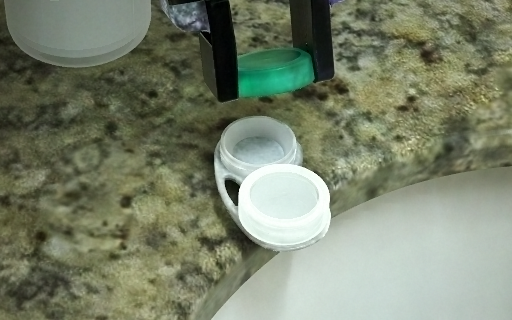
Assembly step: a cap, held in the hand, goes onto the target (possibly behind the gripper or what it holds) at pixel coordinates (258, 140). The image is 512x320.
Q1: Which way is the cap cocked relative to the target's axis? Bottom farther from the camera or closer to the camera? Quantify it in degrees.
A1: 26° closer
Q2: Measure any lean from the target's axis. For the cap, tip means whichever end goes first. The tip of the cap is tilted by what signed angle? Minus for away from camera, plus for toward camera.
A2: +26°
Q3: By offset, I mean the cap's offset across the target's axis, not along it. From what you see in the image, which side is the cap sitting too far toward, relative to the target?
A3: The right
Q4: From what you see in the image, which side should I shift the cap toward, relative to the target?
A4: The left
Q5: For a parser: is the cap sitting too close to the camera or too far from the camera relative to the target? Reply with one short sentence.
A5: It is too far from the camera.
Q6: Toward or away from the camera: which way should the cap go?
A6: Toward the camera
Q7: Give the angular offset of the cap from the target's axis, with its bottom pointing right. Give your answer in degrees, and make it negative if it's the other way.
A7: 10
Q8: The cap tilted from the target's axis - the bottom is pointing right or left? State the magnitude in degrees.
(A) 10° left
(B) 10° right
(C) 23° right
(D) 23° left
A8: B
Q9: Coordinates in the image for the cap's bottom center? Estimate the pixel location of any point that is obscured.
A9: [270, 84]
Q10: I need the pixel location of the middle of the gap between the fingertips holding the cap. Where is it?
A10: [269, 82]
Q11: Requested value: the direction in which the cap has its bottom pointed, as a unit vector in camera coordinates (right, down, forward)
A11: [0.15, 0.94, 0.30]
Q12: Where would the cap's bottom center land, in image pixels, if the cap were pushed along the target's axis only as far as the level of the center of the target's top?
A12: [269, 135]
